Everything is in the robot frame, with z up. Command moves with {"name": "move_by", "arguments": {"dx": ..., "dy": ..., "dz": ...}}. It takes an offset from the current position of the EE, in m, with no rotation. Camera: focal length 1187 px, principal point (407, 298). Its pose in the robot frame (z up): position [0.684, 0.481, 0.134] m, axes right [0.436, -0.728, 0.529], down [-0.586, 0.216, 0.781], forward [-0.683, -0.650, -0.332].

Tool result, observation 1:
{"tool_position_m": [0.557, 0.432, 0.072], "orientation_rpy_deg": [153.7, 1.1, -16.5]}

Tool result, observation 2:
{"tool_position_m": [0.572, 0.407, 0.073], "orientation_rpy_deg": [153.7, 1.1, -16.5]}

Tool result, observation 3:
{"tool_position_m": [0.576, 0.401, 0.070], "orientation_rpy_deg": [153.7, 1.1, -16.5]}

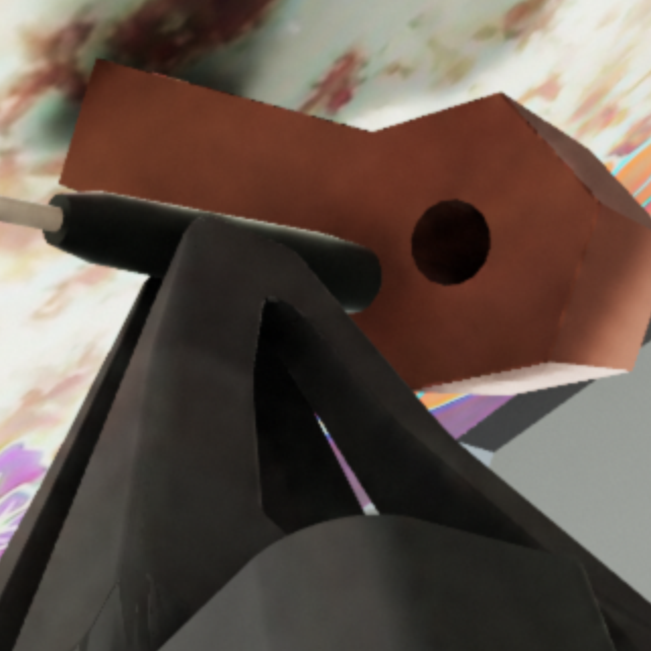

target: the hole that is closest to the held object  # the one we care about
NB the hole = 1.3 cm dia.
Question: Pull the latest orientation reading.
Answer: [153.7, 1.1, -16.5]
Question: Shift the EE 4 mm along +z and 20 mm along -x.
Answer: {"name": "move_by", "arguments": {"dx": -0.020, "dy": 0.000, "dz": 0.004}}
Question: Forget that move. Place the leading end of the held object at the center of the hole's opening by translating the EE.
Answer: {"name": "move_by", "arguments": {"dx": 0.001, "dy": -0.018, "dz": -0.002}}
